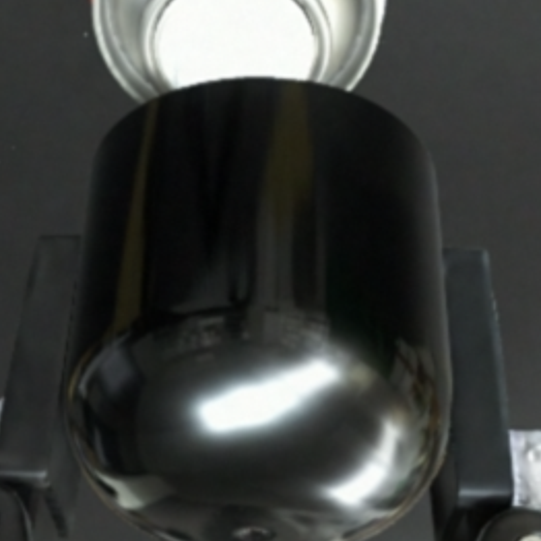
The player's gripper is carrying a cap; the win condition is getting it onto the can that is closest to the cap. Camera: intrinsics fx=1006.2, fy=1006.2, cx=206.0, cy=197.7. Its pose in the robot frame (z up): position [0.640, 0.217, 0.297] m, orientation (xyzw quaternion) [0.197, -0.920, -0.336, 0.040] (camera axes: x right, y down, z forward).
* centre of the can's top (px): (230, 95)
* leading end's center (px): (260, 194)
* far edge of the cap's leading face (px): (253, 285)
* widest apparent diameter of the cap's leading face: 347 px
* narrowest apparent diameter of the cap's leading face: 210 px
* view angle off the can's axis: 34 degrees
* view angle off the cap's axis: 53 degrees
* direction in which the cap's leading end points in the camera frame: [0.05, -0.80, 0.60]
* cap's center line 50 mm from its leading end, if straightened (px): (252, 467)
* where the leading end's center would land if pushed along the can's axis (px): (261, 151)
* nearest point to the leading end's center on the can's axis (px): (227, 137)

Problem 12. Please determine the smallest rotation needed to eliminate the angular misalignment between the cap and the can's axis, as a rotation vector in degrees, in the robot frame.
[12, 6, 0]

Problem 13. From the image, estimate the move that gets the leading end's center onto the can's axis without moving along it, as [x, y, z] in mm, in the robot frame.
[9.0, -7.8, 0.0]

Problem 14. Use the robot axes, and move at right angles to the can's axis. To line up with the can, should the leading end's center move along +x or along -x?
+x

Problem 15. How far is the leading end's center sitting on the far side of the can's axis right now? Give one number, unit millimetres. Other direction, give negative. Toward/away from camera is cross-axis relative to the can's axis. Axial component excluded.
10.6

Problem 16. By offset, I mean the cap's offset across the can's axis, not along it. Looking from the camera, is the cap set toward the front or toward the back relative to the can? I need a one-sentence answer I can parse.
It is set toward the back.

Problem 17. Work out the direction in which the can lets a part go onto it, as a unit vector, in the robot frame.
[0.00, 0.00, -1.00]

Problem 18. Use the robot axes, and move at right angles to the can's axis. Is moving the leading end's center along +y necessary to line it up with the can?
no

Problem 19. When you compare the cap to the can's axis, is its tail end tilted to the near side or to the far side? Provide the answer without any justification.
far side

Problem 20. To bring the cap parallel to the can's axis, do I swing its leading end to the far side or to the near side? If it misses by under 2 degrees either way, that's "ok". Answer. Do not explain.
far side

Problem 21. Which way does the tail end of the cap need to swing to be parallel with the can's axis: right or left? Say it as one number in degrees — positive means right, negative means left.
-1
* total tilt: 14 degrees
